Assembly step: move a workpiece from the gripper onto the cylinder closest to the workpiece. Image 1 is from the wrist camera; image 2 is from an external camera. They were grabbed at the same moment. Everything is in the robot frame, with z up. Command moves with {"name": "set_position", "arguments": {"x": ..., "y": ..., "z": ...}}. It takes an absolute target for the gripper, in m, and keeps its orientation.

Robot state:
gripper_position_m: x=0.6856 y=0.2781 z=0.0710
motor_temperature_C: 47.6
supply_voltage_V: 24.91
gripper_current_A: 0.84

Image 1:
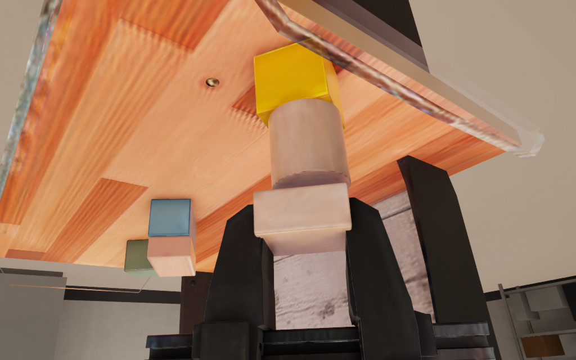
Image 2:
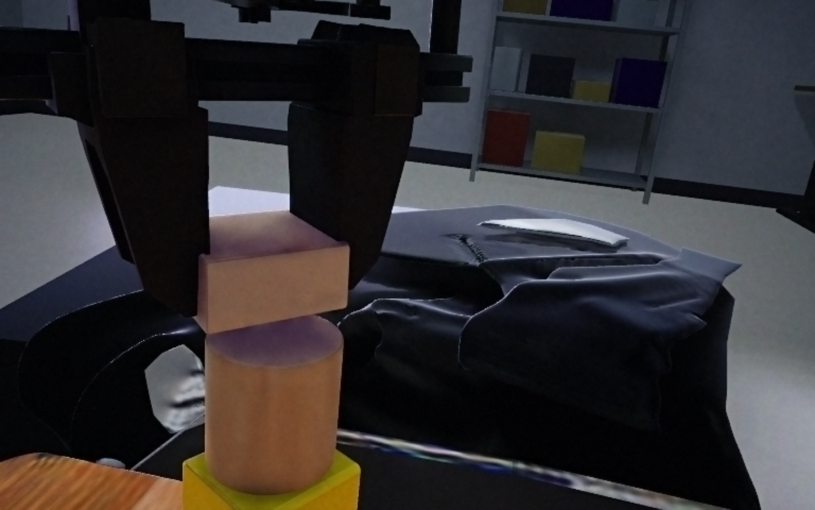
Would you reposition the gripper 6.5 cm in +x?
{"name": "set_position", "arguments": {"x": 0.7506, "y": 0.2781, "z": 0.0710}}

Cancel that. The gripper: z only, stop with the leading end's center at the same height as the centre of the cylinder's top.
{"name": "set_position", "arguments": {"x": 0.6856, "y": 0.2781, "z": 0.0637}}

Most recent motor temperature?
47.6 C
